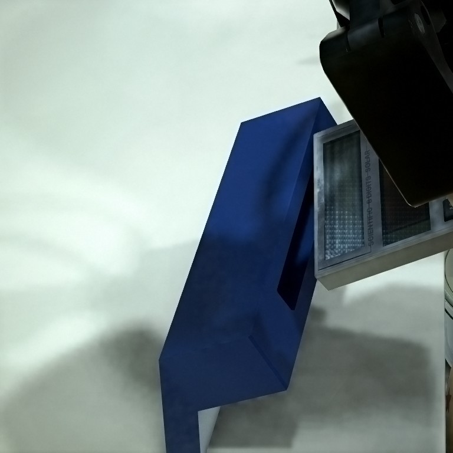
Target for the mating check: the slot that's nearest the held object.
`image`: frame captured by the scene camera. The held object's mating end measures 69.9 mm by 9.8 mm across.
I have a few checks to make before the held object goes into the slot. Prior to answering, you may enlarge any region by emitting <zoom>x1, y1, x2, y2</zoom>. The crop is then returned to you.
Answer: <zoom>150, 30, 430, 310</zoom>
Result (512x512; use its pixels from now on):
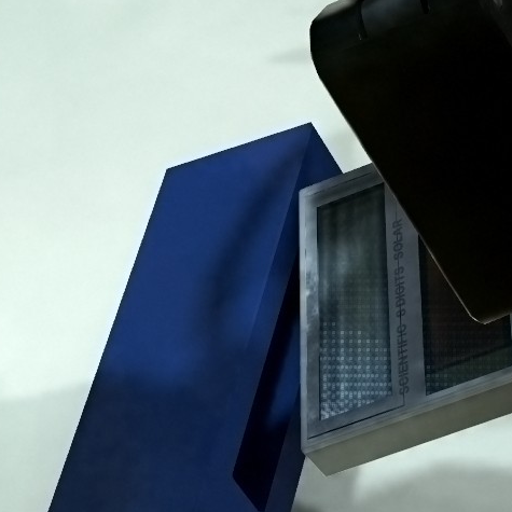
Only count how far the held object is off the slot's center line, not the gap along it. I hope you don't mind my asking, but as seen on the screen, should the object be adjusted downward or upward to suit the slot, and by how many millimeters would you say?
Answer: Downward, 4.3 mm
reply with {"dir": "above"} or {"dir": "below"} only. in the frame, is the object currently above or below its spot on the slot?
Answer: {"dir": "above"}
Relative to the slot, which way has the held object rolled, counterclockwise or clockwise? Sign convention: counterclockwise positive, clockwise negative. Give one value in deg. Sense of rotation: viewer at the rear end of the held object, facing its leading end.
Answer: +6
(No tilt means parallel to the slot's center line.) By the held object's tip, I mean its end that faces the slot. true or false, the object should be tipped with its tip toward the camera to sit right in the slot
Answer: false
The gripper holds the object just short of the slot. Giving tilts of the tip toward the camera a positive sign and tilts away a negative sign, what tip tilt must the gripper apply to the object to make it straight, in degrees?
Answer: -9°
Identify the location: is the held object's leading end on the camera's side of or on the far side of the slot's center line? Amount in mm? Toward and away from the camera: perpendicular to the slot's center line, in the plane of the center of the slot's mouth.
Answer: 2.2 mm to the far side
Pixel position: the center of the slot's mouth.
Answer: [285, 363]
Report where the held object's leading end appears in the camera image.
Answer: [309, 331]
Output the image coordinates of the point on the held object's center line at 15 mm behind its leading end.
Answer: [384, 303]
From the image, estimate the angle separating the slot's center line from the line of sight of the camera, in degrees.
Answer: 64
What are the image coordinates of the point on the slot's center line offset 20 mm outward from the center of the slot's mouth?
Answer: [381, 335]
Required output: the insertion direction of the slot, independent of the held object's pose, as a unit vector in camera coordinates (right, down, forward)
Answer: [-0.84, 0.25, 0.48]
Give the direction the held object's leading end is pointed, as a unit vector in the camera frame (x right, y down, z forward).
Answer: [-0.88, 0.33, 0.34]
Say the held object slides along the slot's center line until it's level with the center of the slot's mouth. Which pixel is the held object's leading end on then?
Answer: [283, 338]
